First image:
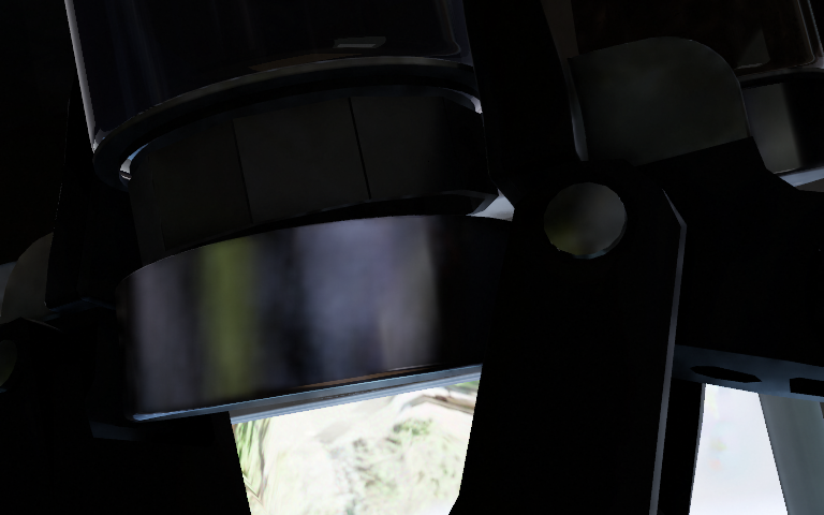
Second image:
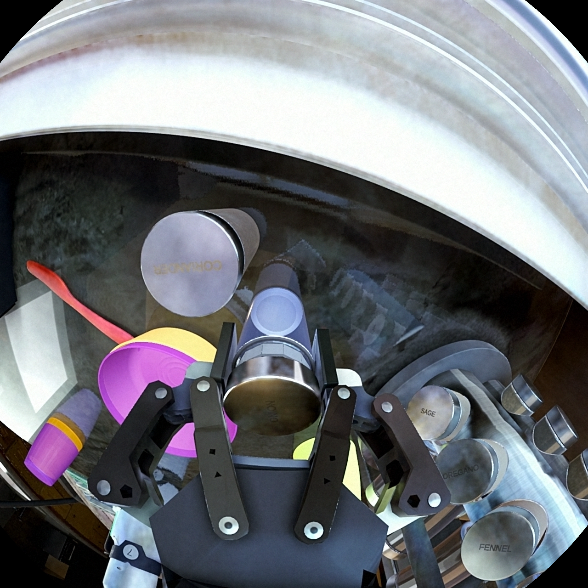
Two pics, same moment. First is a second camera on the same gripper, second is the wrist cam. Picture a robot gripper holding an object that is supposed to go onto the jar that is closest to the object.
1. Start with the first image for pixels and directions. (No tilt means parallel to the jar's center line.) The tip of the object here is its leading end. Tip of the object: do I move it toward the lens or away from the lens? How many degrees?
Toward the lens, 6.2°
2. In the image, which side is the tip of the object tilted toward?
Right
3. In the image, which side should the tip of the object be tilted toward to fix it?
Left
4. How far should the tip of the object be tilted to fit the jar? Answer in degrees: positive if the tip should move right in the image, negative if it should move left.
-3.8°
